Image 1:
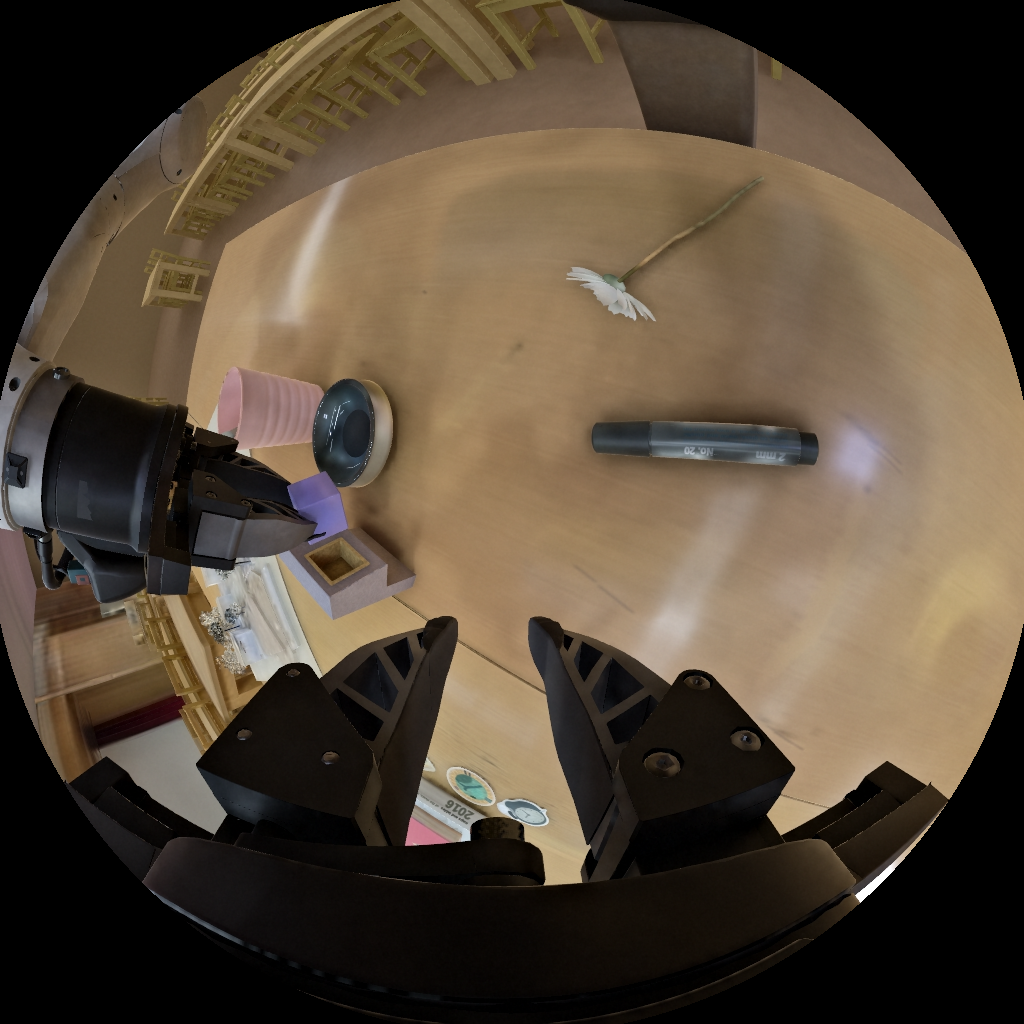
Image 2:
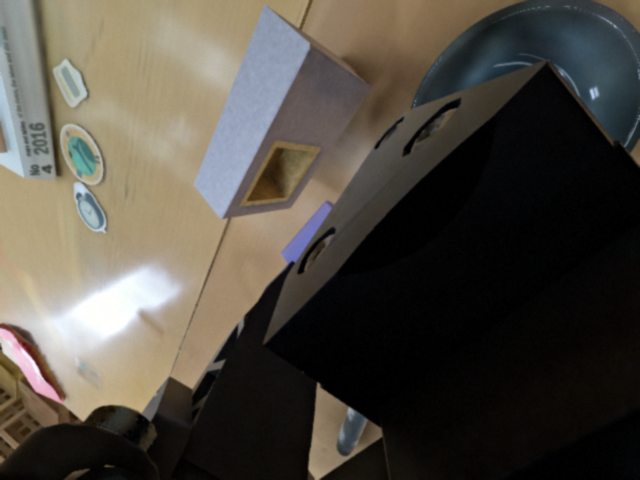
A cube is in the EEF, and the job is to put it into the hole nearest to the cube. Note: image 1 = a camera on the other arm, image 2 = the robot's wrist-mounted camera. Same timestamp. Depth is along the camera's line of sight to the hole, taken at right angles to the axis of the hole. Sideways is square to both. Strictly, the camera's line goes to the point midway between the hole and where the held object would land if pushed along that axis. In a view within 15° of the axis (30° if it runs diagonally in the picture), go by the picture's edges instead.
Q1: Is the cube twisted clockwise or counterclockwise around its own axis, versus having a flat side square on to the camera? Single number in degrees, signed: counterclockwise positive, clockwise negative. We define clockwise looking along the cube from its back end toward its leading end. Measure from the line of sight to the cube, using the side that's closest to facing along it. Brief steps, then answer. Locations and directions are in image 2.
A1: Across its leading end, its midline runs from (299, 254) to (342, 206)
Square to the camera, that would run from (293, 252) to (346, 209)
So it's rolled about 19° counterclockwise
Final answer: +19
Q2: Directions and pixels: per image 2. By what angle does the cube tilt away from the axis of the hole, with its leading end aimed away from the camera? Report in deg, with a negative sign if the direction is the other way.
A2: +11
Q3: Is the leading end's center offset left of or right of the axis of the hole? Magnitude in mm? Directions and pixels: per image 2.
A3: left, 4.0 mm
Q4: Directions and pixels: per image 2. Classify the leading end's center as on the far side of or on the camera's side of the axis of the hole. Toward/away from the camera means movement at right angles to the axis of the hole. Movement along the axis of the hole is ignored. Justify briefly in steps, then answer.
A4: Image 2: leading end at (319, 231), hole at (281, 176)
Image 1: leading end at (322, 524), hole at (336, 559)
Let g be the gap along the axis, d the offset away from image 2's camera, and s the offset to the right in image 2
s ≈ -4.0 mm
In image 2 it looks 28.0 mm out along the axis: 0.87 g + 0.49 d + 0.01 s = 28.0
In image 1 it looks -8.1 mm across the axis (right is positive): 1.0 d - 0.03 s = -8.1
Solving: g = 36.9 mm, d = -8.2 mm
Final answer: camera's side
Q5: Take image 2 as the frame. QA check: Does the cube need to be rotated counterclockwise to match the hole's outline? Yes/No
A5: Yes
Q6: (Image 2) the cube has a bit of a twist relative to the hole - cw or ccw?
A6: cw
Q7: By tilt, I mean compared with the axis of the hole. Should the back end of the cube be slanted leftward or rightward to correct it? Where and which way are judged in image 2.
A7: It should be slanted rightward.
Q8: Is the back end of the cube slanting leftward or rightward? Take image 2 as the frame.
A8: It slants leftward.
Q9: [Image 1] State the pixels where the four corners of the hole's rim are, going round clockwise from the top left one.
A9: (308, 556), (340, 540), (364, 563), (332, 581)
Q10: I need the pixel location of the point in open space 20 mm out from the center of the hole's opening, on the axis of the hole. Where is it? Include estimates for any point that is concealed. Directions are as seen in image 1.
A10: (335, 538)
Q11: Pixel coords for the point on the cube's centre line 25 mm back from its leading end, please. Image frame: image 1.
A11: (313, 493)
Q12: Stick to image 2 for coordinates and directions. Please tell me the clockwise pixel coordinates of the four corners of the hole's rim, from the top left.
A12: (276, 147), (315, 152), (285, 197), (246, 201)
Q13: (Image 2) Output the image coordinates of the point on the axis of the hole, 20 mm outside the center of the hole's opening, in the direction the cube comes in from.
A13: (306, 203)
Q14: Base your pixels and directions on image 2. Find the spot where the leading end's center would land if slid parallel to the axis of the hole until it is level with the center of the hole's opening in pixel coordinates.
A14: (269, 175)
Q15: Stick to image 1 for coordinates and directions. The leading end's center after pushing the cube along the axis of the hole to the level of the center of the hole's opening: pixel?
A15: (325, 564)
